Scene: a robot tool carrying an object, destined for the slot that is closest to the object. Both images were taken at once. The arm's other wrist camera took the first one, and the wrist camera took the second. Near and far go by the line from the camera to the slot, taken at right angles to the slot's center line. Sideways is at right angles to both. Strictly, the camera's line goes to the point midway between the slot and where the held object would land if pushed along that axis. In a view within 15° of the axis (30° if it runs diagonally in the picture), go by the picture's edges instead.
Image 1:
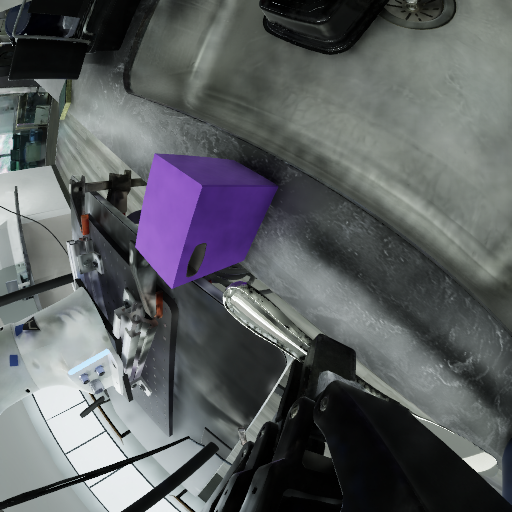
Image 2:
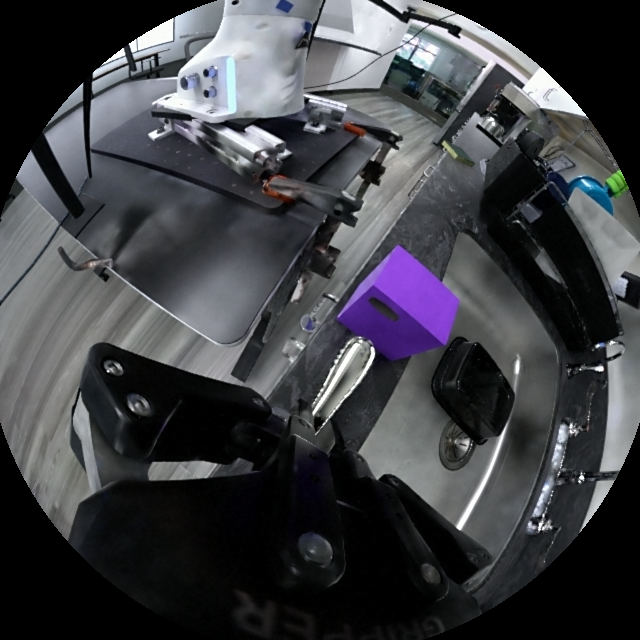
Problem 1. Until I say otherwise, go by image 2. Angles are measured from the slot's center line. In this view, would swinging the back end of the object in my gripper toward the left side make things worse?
Yes
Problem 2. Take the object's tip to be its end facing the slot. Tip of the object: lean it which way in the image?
Left
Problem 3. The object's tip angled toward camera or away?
toward
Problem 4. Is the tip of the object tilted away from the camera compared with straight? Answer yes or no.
no
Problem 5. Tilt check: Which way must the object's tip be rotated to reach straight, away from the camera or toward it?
The tip must be rotated 4.0° away from the camera.
